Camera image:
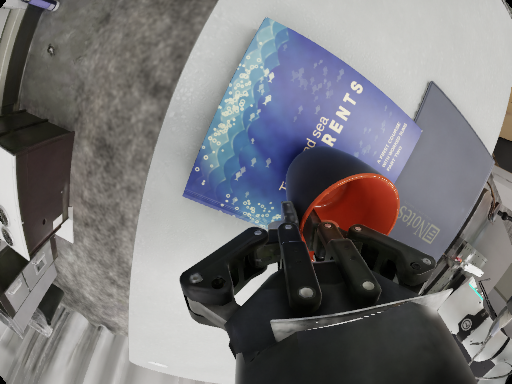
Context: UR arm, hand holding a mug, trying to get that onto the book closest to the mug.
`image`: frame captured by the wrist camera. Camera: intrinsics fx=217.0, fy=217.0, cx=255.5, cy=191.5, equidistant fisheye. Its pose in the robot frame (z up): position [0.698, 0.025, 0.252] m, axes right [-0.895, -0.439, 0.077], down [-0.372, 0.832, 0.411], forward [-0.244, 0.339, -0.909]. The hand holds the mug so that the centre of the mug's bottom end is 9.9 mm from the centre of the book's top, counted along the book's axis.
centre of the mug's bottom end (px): x=317, y=177
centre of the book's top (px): x=320, y=156
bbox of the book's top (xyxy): [181, 16, 423, 255]
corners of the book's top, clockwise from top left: x=265, y=16, x=423, y=130, x=344, y=255, x=181, y=196
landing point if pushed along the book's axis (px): x=314, y=174
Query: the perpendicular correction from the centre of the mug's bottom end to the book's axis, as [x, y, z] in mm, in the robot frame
[4.9, -19.8, 0.0]
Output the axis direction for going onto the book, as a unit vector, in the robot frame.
[0.00, 0.00, -1.00]
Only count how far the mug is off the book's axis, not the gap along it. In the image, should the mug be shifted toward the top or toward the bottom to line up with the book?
Toward the top
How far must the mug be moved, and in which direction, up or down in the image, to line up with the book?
19.9 mm up
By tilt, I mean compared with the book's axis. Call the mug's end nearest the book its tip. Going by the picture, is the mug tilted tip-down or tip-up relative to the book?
tip-up
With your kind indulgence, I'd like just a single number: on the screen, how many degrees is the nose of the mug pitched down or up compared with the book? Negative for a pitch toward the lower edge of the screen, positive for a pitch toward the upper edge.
+6°
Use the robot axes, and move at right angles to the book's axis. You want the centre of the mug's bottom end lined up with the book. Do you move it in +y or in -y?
-y
